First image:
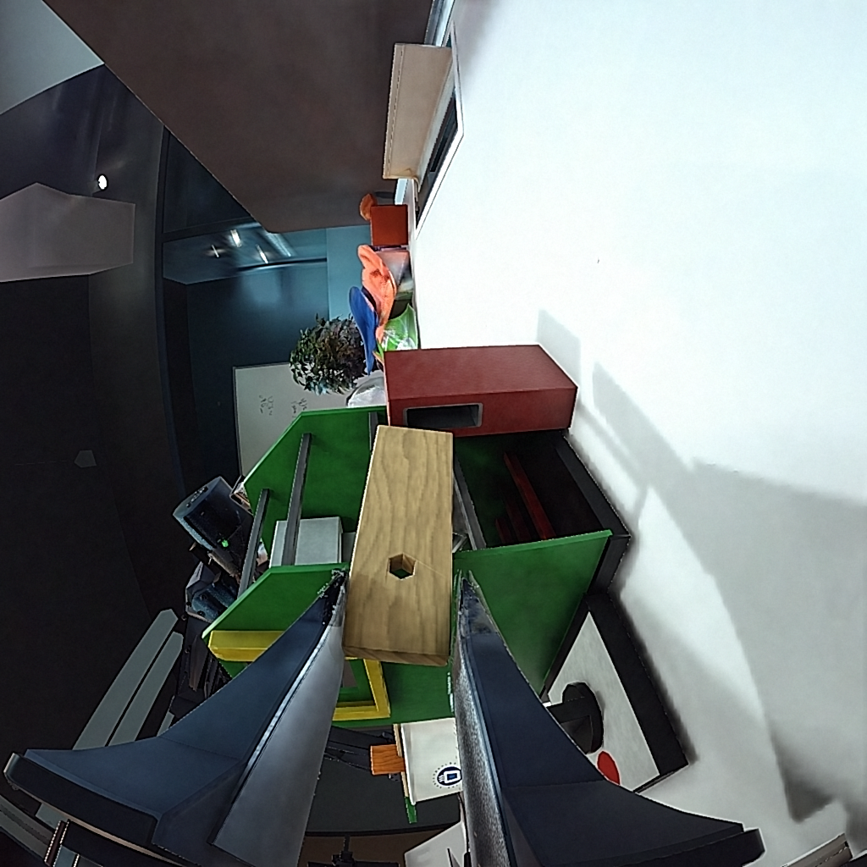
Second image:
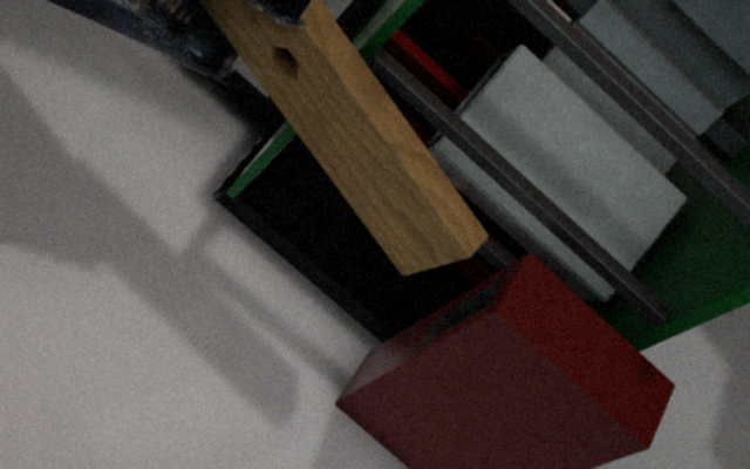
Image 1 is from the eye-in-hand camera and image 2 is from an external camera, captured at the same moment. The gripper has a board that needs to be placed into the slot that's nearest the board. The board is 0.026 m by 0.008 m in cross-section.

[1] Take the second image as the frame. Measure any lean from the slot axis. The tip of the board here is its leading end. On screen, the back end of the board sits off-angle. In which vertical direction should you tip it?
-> Down
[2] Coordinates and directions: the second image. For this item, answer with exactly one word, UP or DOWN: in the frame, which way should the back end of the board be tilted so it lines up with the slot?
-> DOWN
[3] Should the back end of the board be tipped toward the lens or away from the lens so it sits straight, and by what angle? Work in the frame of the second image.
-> Away from the lens, 4°
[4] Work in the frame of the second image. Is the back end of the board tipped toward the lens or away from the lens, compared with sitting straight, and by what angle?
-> Toward the lens, 4°
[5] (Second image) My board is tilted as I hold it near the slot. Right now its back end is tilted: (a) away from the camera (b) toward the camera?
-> b
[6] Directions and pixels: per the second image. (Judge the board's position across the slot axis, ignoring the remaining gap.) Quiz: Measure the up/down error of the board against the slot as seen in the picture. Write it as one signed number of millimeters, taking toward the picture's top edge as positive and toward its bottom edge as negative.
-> +7 mm
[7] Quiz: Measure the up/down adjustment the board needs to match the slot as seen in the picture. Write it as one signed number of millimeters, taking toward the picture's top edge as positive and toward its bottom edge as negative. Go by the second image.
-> -7 mm
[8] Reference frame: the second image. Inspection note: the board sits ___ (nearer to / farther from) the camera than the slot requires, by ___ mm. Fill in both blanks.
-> Nearer to, 11 mm
